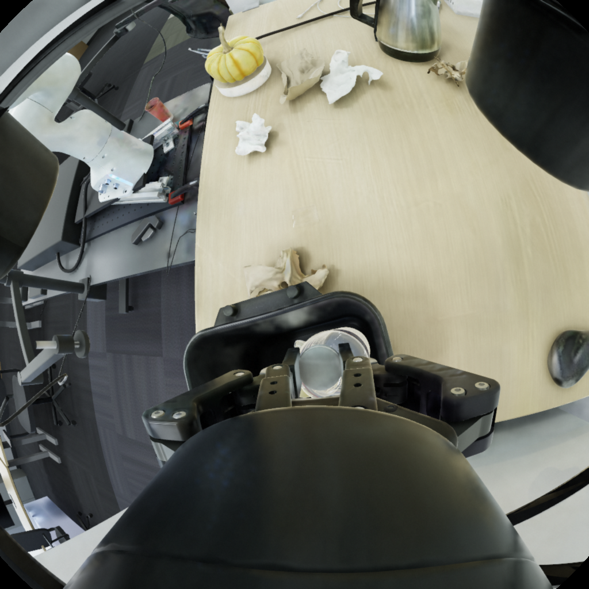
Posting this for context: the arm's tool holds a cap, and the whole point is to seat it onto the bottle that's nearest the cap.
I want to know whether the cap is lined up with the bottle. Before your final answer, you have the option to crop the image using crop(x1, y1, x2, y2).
crop(240, 300, 360, 420)
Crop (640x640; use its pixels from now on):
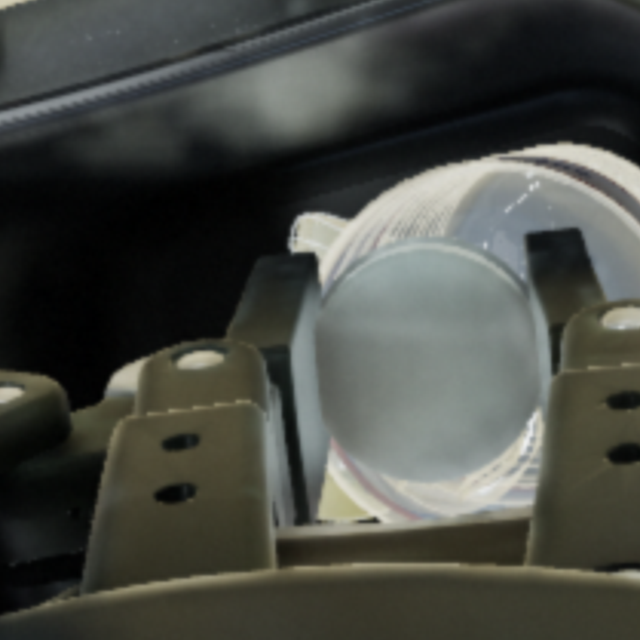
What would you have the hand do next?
Tilt the cap's tail end 8.9 deg left and 2.8 deg down in the image, pivoting on its leading end. Move the cap 10.3 mm down in the image. Then slide it straight on.
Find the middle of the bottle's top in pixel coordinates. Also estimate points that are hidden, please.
[439, 422]
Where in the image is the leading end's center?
[428, 356]
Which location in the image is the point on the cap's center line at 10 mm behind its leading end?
[426, 366]
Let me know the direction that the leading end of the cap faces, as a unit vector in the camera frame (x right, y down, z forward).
[0.12, 0.15, 0.98]
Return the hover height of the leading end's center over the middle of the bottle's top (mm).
9.7 mm
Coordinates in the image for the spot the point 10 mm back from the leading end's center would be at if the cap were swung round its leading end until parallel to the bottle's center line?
[412, 370]
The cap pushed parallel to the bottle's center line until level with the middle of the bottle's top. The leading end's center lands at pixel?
[442, 343]
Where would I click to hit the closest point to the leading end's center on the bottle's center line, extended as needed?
[425, 438]
